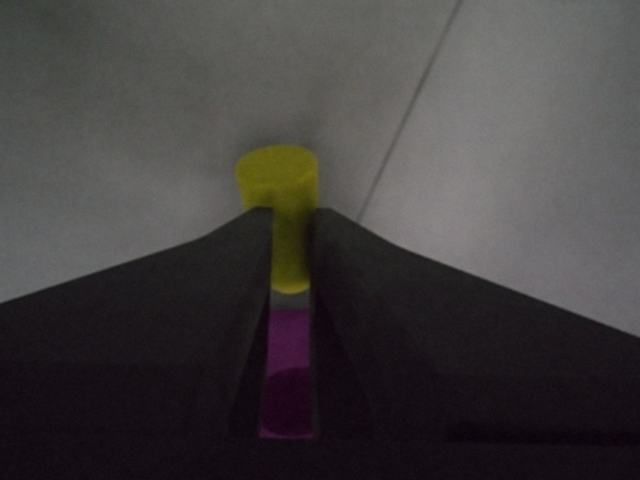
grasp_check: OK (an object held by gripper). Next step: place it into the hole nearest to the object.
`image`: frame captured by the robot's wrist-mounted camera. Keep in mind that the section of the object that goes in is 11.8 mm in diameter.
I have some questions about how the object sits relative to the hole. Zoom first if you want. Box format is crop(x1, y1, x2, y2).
crop(80, 110, 450, 480)
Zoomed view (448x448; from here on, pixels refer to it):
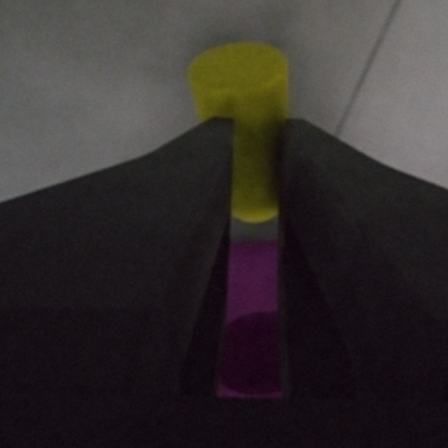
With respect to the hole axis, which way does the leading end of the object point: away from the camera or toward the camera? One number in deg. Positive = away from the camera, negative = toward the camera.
-0.8
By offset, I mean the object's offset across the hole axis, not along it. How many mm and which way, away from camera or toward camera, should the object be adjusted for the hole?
7.9 mm toward the camera.
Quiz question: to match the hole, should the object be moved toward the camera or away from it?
Toward it
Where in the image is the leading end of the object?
(258, 213)
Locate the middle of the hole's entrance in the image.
(261, 351)
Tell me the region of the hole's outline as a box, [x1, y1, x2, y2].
[208, 311, 315, 395]
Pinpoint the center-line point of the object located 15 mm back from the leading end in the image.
(245, 126)
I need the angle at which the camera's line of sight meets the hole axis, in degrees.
42.1
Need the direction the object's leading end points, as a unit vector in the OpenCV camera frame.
[0.09, 0.82, 0.57]
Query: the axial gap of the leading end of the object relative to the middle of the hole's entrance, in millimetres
19.9
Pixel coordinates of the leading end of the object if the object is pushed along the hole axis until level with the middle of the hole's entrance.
(273, 310)
